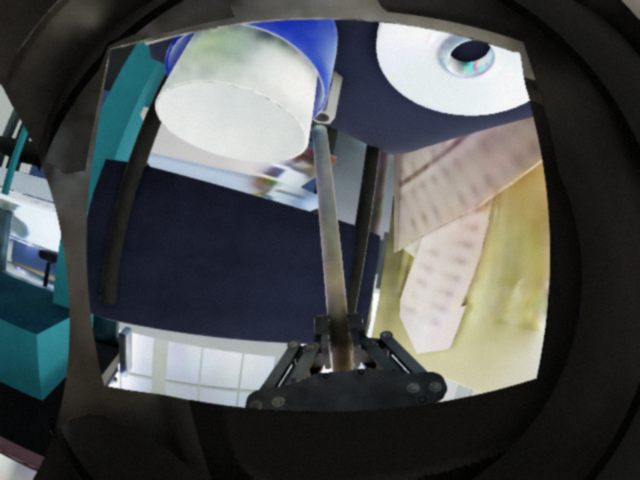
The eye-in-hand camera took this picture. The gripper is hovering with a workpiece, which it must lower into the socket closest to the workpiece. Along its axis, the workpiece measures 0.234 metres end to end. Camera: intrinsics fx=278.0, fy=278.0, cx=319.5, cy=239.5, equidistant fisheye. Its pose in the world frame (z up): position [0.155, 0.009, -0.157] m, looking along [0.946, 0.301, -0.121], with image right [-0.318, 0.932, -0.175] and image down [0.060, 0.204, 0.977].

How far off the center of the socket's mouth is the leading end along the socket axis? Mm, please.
13 mm
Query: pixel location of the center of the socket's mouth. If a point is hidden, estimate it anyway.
(321, 117)
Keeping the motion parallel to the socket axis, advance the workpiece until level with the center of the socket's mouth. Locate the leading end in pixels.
(321, 117)
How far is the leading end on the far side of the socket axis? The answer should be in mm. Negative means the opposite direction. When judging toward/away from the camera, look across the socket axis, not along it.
+1
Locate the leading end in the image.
(319, 129)
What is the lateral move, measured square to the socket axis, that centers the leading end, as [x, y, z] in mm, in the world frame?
[-0.5, -0.4, 0.0]
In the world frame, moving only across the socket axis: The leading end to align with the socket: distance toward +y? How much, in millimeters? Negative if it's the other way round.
0
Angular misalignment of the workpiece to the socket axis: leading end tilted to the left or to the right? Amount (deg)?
13° left
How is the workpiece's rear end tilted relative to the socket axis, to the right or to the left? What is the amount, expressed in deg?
13° right
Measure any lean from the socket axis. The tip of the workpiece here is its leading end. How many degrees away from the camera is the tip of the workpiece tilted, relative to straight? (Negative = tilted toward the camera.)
15°
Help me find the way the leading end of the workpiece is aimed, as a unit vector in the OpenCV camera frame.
[-0.08, -0.93, 0.35]
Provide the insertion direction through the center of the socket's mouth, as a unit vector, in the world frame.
[0.00, 0.00, -1.00]
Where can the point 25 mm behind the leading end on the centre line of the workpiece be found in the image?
(321, 151)
